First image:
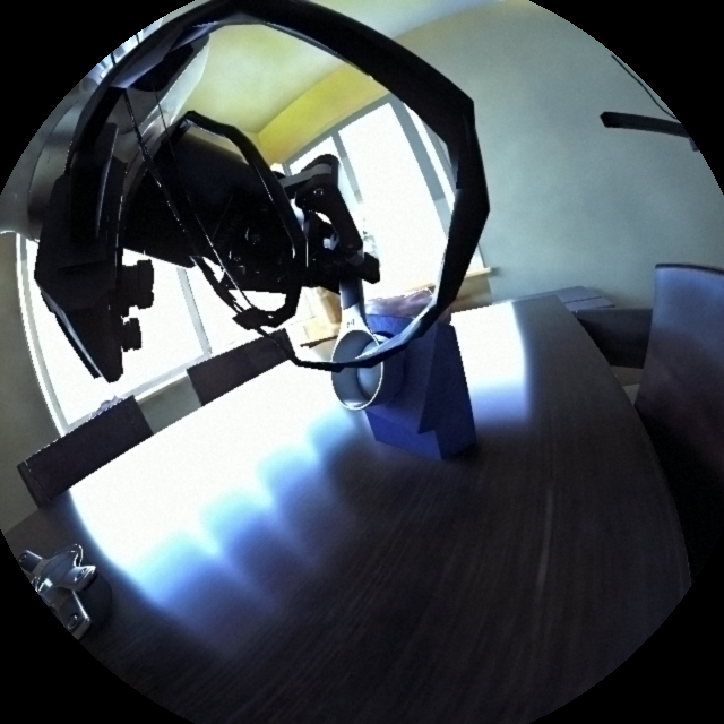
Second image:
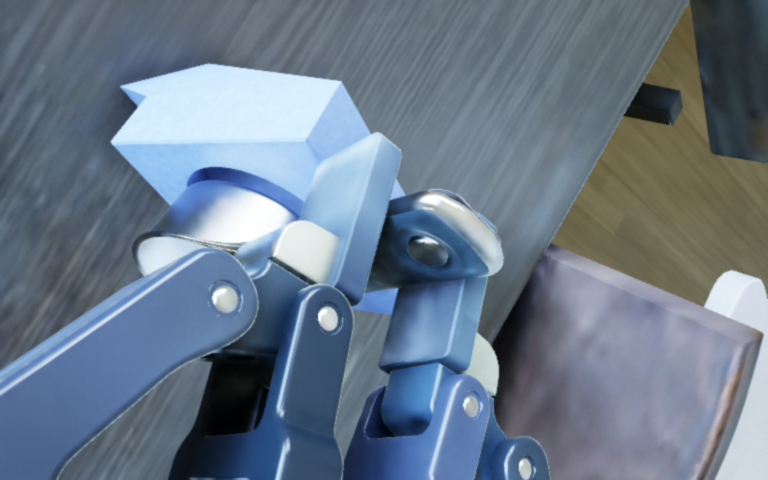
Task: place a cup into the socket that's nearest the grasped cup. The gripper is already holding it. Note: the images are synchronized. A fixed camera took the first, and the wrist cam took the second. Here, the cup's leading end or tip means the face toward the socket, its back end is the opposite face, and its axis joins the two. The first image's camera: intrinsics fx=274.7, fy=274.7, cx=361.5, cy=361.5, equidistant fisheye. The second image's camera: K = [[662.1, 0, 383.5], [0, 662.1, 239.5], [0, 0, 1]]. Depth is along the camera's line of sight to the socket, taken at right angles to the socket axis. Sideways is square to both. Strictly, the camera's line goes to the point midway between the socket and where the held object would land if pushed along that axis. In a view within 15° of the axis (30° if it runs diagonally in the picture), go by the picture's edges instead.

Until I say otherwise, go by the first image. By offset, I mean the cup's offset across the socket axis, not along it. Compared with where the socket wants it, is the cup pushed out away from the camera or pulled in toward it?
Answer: Pulled in
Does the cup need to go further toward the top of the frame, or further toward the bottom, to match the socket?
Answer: Further toward the top
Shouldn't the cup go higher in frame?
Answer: Yes
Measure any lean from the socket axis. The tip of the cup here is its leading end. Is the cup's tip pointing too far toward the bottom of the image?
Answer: Yes
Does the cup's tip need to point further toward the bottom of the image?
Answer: No
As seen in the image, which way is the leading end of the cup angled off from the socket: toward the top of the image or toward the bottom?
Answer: bottom
